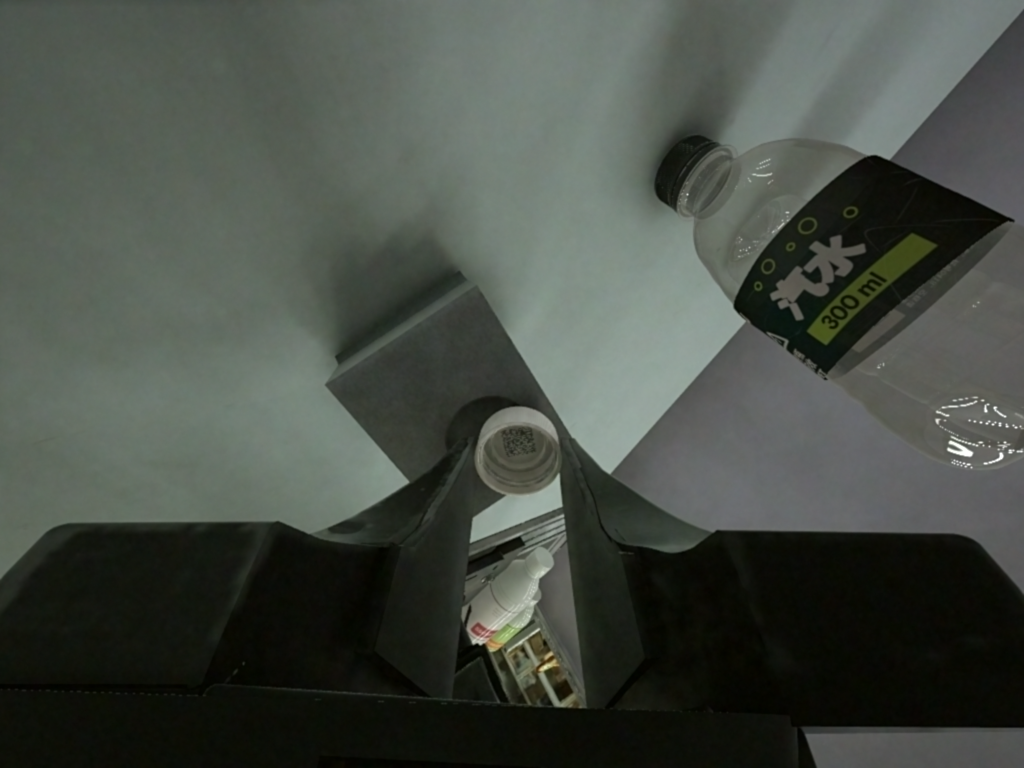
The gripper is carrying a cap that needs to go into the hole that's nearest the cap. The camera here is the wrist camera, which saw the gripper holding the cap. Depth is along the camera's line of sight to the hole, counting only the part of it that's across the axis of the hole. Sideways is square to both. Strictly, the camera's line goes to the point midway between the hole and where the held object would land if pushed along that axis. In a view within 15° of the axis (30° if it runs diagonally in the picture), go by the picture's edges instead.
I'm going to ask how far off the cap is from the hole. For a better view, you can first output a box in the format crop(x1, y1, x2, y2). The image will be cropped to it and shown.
crop(400, 320, 660, 580)
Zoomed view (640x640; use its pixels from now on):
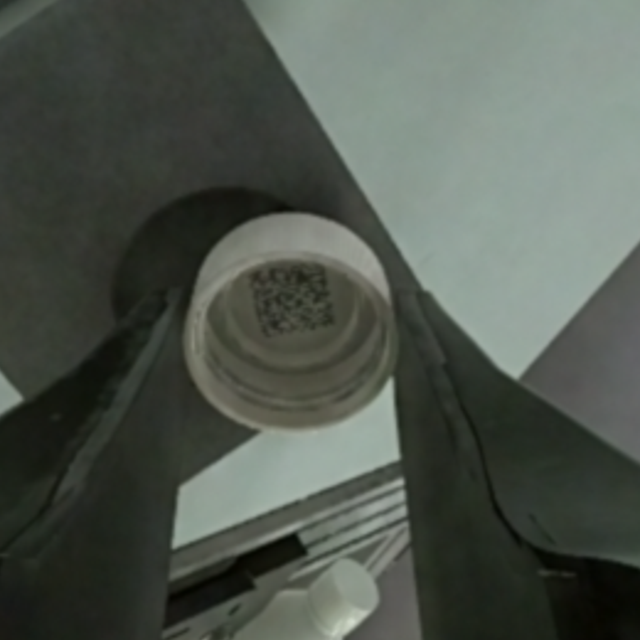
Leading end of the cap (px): [292, 295]
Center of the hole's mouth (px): [221, 289]
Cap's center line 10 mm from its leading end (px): [290, 330]
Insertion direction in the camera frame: [-0.22, -0.30, 0.93]
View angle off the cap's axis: 30°
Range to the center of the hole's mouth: 15.6 cm
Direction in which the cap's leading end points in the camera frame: [0.03, -0.38, 0.93]
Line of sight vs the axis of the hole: 27°
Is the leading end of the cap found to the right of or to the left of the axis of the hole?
Right
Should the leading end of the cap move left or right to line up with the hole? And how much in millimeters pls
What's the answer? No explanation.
Left, 9.4 mm
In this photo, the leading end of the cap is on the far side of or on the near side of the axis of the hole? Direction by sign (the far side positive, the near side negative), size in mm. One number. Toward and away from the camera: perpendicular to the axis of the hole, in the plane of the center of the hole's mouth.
4.2
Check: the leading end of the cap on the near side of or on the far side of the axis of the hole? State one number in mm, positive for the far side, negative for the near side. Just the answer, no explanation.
4.2
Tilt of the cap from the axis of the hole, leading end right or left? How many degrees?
Right, 15°
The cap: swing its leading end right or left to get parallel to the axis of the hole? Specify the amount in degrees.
Left, 15°
